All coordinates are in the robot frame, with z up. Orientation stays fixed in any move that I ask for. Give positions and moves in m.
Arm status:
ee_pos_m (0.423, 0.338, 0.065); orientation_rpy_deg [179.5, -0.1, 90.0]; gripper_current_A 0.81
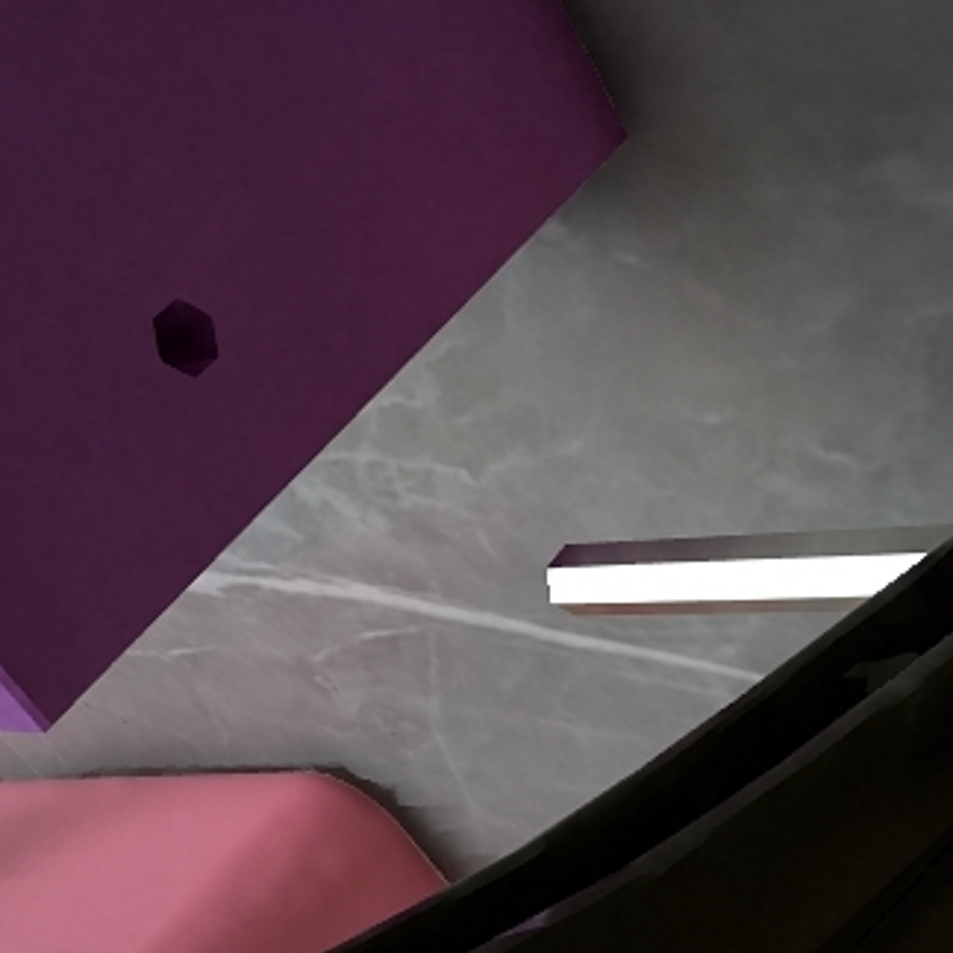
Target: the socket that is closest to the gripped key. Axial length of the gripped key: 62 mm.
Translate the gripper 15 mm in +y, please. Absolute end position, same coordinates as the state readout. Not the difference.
(0.423, 0.353, 0.065)
